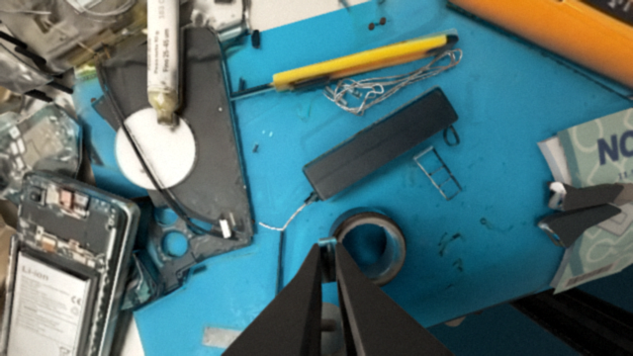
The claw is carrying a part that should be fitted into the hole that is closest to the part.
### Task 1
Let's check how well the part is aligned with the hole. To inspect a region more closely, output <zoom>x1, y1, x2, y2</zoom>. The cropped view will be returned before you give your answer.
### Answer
<zoom>240, 196, 400, 356</zoom>
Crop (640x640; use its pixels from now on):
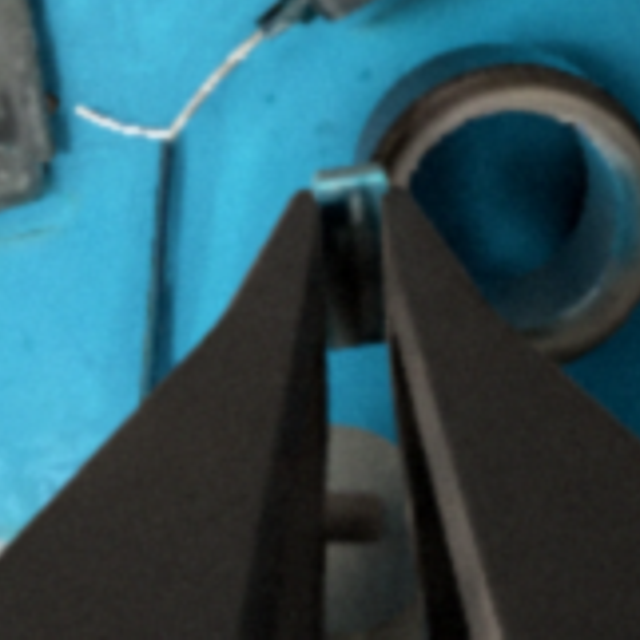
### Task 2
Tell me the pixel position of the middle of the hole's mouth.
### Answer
(337, 517)
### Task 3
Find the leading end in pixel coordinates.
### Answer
(358, 337)
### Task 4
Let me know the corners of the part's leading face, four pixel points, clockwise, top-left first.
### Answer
(322, 330), (387, 321), (394, 345), (326, 355)
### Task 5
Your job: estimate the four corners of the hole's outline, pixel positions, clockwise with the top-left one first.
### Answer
(293, 493), (380, 493), (384, 542), (293, 542)
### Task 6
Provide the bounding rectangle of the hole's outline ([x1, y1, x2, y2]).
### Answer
[293, 493, 384, 542]
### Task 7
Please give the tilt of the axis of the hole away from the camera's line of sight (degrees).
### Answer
31
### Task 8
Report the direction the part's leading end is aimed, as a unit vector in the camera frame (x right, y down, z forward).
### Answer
[0.06, 0.91, 0.41]
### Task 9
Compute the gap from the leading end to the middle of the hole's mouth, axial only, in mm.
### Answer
13.3
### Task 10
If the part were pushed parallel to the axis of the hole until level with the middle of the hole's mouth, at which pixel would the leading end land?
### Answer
(355, 403)
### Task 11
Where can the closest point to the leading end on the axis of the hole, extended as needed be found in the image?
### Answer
(339, 447)
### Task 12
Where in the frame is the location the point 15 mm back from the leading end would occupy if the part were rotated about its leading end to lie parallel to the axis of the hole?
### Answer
(361, 255)
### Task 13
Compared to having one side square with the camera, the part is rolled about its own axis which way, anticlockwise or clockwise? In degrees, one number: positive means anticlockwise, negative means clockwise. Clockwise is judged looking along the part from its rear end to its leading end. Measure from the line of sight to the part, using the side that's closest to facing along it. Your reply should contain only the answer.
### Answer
+7
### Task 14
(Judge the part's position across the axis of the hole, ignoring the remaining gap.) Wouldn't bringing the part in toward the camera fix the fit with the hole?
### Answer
Yes
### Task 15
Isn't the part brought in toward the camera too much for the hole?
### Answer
No
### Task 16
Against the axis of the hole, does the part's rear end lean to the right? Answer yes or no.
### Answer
no
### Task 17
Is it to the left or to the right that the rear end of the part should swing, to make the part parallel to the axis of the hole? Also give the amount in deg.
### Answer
4° right
